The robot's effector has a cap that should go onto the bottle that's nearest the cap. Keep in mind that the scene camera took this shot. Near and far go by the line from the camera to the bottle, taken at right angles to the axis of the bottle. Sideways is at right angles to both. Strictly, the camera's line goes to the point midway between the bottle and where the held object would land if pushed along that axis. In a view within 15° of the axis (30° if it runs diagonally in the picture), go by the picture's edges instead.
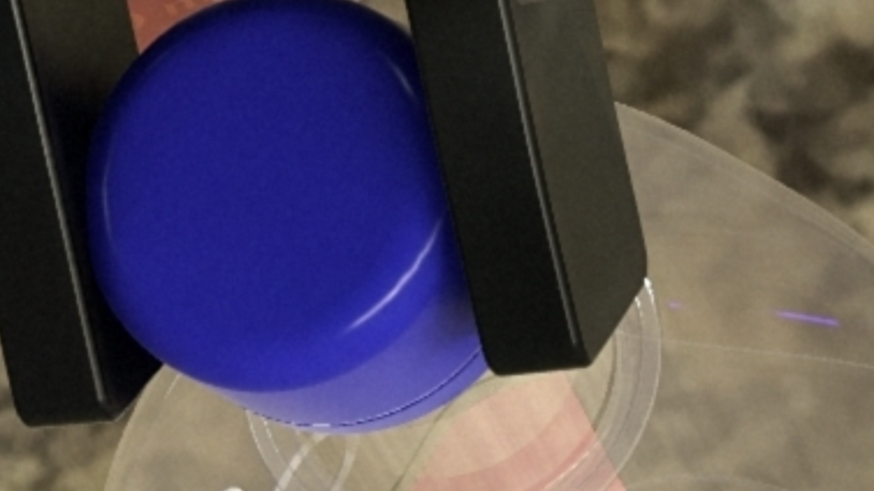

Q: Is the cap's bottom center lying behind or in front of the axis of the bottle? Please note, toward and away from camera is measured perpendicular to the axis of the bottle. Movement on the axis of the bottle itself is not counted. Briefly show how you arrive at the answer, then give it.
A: Bottom at (353, 231), bottle at (395, 265)
Gap along the axis ≈ 3.1 mm
Pushed straight on, it lands at (362, 246)
Its miss has a component of 33.1 px away from the viewer
Scale that way ≈ 12.6 px/mm
Offset = 33.1 / 12.6 = 2.6 mm
Answer: behind
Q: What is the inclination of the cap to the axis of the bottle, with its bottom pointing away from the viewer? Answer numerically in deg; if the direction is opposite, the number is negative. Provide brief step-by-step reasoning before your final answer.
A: Bottom at (353, 231)
10 mm back along its center line: (306, 206)
If it were straight, that would be at (325, 183)
The difference has a component of 9.6 px toward the viewer
At about 12.84 px/mm, that's 9.6 / 12.84 = 0.7 mm
Its rear end leans asin(0.7 / 10) = 4° that way, so its bottom points away from the viewer
Answer: 4
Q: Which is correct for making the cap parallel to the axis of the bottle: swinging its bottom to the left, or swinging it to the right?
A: left
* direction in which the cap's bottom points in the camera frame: [0.42, 0.16, 0.89]
